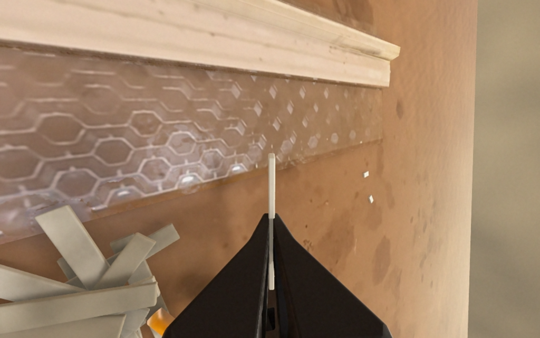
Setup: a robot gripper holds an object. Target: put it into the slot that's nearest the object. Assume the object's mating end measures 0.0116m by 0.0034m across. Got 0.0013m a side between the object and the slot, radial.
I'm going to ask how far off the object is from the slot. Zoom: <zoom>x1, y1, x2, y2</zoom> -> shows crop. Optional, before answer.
<zoom>200, 198, 340, 338</zoom>
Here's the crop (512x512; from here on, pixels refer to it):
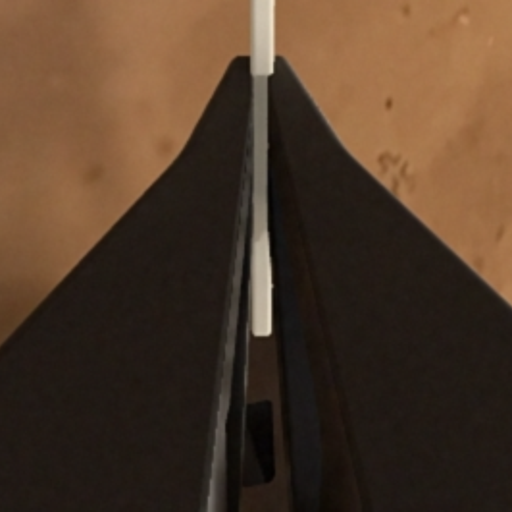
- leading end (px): (260, 307)
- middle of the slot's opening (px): (257, 441)
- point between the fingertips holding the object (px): (258, 84)
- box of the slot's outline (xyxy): [240, 398, 275, 488]
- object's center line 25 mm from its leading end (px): (261, 195)
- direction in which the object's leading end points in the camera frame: [0.00, 0.95, 0.31]
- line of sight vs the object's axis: 40°
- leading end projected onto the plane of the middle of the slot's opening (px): (284, 386)
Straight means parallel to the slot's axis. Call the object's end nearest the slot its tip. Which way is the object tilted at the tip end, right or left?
Left
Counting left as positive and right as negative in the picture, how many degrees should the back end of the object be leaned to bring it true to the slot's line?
13°
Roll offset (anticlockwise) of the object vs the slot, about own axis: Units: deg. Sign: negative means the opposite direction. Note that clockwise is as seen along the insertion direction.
-1
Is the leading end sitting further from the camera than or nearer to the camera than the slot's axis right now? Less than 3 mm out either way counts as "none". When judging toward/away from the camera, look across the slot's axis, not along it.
further
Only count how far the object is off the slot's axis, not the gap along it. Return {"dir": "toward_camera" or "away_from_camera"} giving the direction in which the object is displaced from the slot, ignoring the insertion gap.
{"dir": "away_from_camera"}
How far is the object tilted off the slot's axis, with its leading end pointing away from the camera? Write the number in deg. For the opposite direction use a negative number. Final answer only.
9
